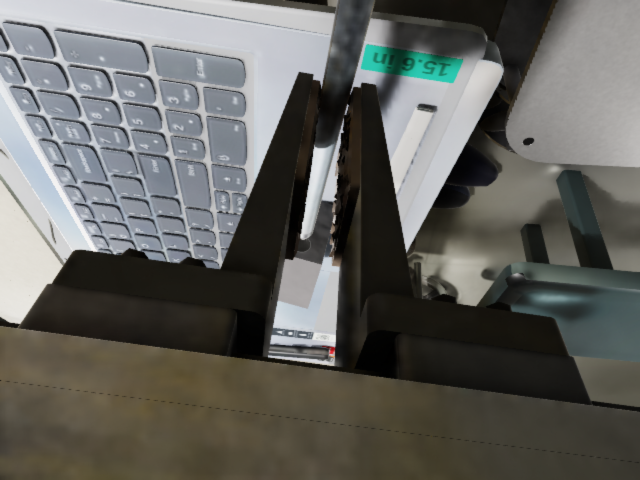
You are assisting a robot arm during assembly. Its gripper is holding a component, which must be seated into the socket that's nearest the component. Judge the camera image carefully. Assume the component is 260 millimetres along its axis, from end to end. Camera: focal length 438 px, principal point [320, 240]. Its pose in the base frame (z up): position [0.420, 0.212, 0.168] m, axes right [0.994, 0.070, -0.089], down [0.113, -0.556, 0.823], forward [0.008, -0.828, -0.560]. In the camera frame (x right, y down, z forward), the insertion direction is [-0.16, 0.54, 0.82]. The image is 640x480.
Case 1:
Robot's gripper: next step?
Tilt the component's tail end 11° away from the camera, pivoting on its leading end. Shift the component 0.26 cm away from the camera. Then slide it straight in.
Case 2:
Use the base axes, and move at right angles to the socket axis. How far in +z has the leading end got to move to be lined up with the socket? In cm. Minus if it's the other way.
-0.26
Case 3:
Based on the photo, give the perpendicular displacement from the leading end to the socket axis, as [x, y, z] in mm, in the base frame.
[0.2, 0.0, -2.6]
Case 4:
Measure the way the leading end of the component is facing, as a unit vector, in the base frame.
[-0.07, -0.98, -0.18]
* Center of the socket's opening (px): [301, 244]
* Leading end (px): [303, 237]
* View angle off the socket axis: 33°
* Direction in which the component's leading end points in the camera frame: [-0.12, 0.39, 0.91]
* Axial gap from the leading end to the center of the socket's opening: 0.98 cm
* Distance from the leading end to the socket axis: 0.26 cm
